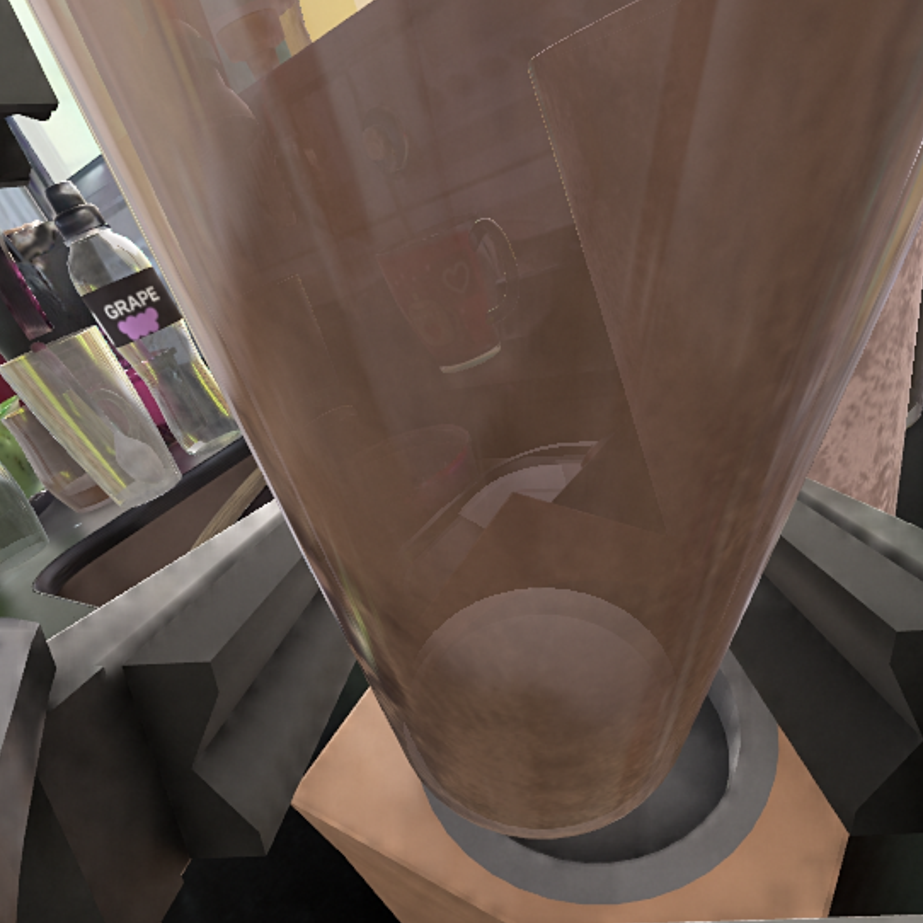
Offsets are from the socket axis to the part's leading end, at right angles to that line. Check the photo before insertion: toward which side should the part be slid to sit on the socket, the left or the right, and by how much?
The right, 9.0 mm

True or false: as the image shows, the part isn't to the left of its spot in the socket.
False

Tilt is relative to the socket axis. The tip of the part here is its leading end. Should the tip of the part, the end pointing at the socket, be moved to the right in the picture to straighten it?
Yes

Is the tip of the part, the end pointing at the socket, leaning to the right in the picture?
No

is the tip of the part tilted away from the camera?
no

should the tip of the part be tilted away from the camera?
yes
